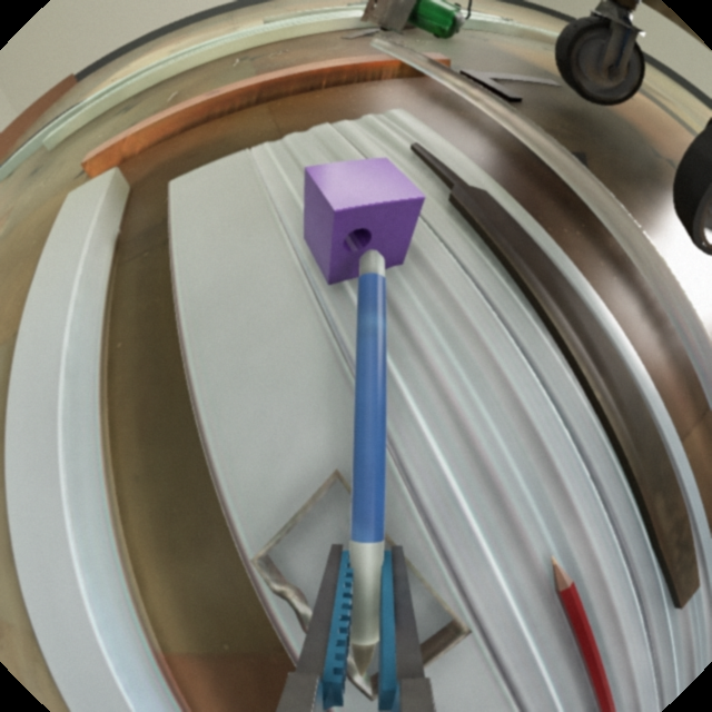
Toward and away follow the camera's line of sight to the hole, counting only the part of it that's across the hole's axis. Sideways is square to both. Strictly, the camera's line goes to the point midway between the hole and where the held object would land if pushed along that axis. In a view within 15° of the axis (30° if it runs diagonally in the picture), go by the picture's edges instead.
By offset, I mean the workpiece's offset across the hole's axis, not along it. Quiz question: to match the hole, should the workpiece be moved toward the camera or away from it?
Away from it
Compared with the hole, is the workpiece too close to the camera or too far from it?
Too close
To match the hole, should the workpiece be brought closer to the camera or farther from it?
Farther
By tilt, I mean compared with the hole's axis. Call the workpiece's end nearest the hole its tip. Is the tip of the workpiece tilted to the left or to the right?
The tip is tilted to the right.
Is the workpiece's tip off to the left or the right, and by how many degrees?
The right, 26.1°
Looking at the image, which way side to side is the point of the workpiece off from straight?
Right
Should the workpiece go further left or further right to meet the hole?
left
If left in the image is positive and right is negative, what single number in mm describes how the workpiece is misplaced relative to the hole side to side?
-1.8 mm
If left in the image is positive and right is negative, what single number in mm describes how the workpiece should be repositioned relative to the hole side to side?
+1.8 mm
